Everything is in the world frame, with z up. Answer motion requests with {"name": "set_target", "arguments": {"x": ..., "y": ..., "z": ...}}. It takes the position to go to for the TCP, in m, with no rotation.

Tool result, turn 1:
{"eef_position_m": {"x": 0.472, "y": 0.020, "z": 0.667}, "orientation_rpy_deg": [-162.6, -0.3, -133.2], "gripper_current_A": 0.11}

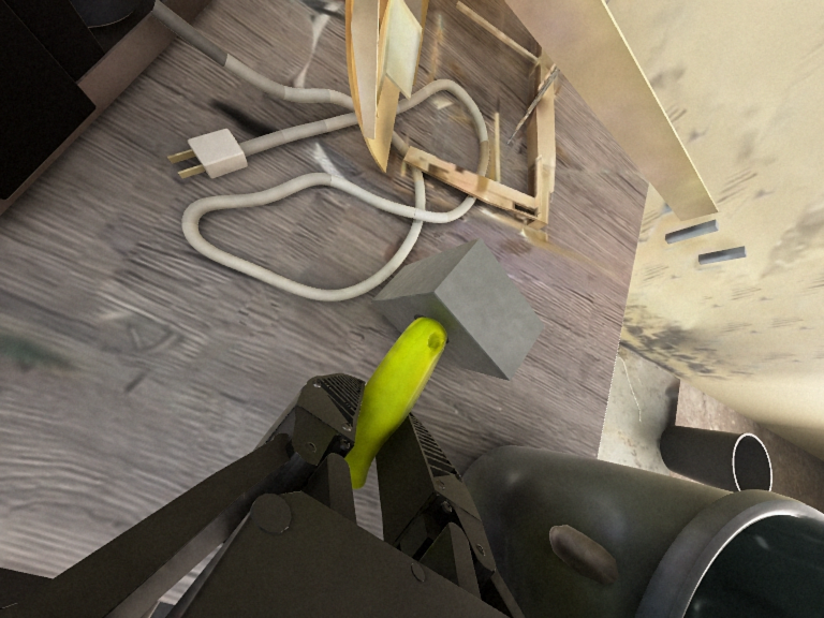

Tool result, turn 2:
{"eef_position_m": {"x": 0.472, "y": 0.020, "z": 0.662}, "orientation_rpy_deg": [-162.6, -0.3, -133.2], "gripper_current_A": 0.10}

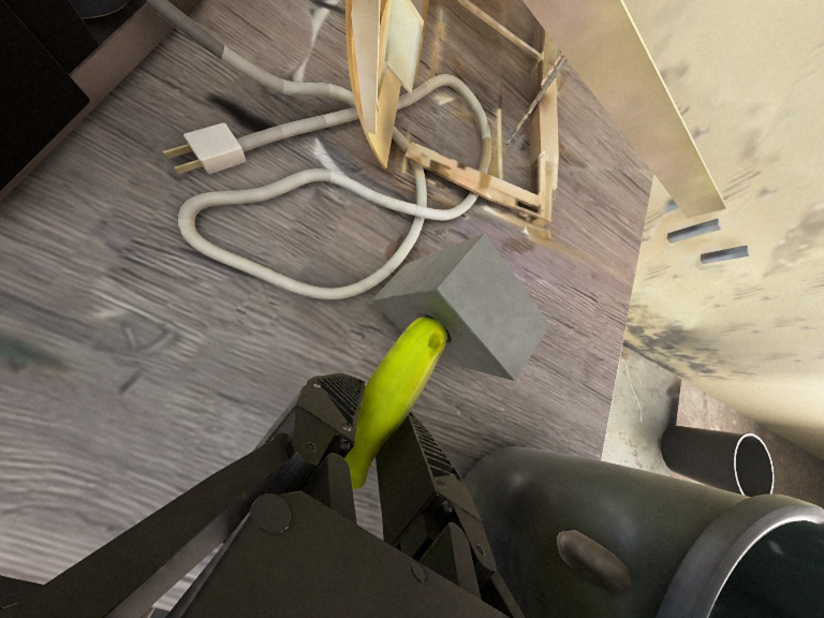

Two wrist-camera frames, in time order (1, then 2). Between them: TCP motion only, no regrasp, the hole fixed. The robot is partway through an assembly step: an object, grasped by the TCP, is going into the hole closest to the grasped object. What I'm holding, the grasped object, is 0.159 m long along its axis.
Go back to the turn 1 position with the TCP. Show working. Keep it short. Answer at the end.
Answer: Now at {"x": 0.472, "y": 0.020, "z": 0.662}
Move by {"x": 0.000, "y": 0.000, "z": 0.005}
x: 0.472 + 0.000 = 0.472
y: 0.020 + 0.000 = 0.020
z: 0.662 + 0.005 = 0.667
Answer: {"name": "set_target", "arguments": {"x": 0.472, "y": 0.020, "z": 0.667}}
